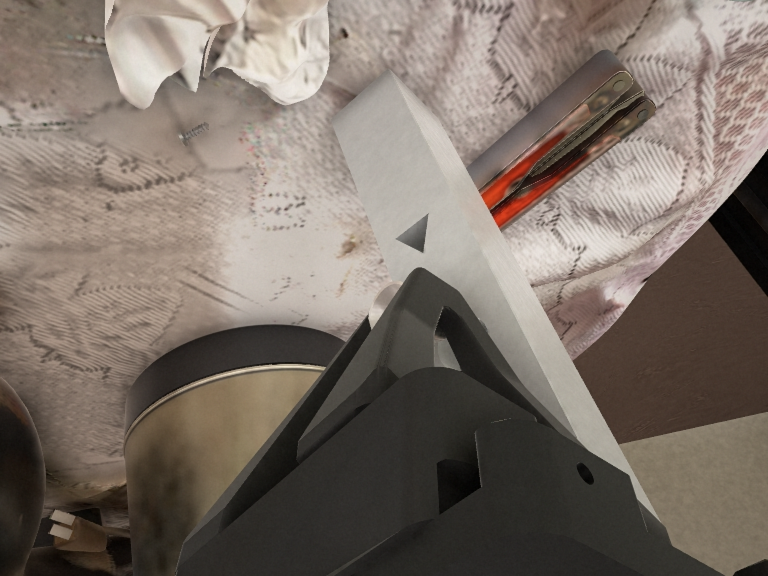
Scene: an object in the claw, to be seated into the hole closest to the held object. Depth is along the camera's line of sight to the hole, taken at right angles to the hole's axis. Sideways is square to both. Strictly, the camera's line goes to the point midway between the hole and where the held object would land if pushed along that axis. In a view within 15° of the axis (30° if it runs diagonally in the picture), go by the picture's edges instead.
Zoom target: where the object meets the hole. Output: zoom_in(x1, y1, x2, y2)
zoom_in(400, 280, 510, 390)
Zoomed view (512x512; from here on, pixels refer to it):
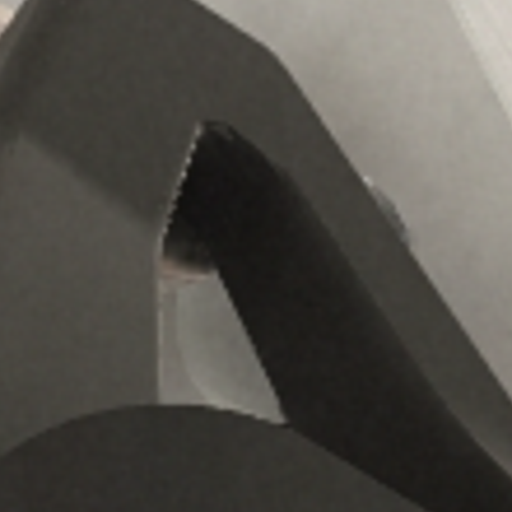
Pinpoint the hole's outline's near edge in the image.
x=388, y=352
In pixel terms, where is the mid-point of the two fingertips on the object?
x=64, y=101
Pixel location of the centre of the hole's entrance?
x=291, y=292
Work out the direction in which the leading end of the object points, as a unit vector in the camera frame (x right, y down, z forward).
[0.73, 0.30, 0.61]
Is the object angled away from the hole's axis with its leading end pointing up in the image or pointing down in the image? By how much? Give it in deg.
up, 7°
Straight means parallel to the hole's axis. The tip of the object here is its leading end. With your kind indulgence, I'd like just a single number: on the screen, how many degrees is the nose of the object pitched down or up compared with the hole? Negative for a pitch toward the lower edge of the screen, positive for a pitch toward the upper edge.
+7°
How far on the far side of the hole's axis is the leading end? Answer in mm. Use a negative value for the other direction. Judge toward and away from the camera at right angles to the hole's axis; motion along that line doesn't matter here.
-2
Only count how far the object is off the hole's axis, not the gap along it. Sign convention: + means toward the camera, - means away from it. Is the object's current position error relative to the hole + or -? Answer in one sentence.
The error is +.
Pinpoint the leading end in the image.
x=196, y=240
